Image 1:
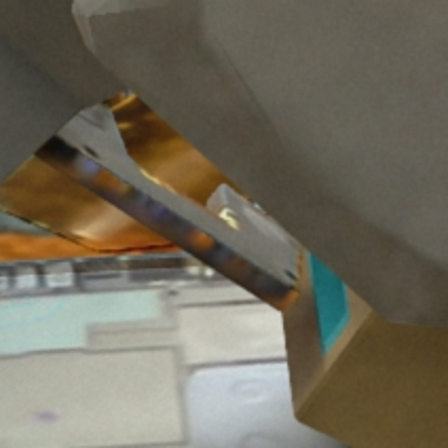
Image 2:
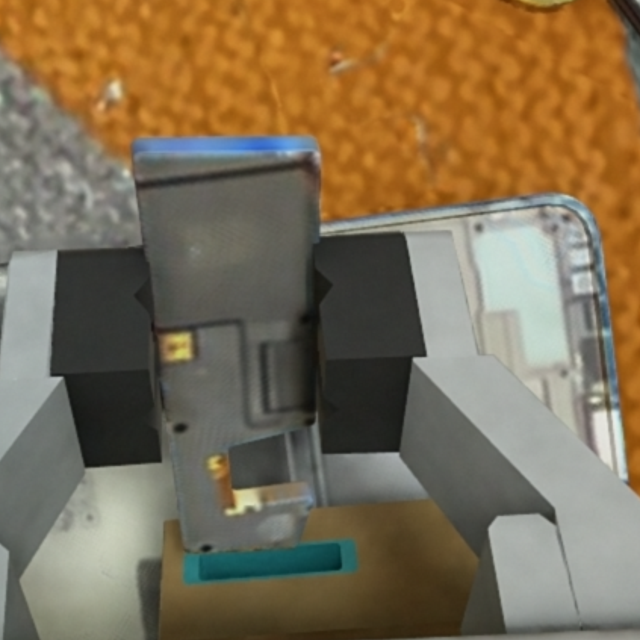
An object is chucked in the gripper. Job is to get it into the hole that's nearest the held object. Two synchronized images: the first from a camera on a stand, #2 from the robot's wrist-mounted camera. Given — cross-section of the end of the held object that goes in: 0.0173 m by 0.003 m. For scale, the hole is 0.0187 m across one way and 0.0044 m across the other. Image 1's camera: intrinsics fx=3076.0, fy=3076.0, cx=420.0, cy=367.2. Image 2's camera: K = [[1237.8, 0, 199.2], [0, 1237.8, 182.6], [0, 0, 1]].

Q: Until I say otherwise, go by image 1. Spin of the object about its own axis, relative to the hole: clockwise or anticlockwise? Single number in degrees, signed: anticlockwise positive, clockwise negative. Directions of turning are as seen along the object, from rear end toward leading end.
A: 7
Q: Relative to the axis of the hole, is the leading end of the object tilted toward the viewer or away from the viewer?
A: Toward
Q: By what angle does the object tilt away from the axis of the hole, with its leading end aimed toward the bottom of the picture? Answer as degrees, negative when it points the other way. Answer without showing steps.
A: 7
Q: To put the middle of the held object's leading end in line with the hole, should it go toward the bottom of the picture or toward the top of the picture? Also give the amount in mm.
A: Up, 1.4 mm
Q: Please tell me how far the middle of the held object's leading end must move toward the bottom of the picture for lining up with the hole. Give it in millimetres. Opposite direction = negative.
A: -1.4
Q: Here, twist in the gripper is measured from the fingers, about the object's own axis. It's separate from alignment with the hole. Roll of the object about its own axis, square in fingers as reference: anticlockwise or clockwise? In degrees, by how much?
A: Anticlockwise, 5°
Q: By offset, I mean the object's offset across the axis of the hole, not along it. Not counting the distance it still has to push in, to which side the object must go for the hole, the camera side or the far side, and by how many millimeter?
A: To the far side, 2.6 mm.
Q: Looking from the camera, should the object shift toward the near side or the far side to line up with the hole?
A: Far side
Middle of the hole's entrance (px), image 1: (327, 278)
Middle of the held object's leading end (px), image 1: (300, 280)
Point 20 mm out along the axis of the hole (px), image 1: (157, 194)
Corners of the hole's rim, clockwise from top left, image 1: (331, 214), (346, 312), (323, 344), (309, 245)
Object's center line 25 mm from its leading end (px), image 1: (95, 145)
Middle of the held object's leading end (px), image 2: (243, 545)
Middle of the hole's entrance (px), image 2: (269, 561)
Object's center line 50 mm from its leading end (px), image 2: (235, 264)
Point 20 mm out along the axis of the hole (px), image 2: (252, 455)
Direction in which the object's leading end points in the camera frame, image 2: [0.04, 0.77, 0.63]
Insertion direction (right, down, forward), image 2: [0.14, 0.82, 0.56]
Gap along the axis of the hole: 3.4 mm
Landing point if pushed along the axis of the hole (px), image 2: (246, 563)
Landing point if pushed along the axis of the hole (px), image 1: (329, 294)
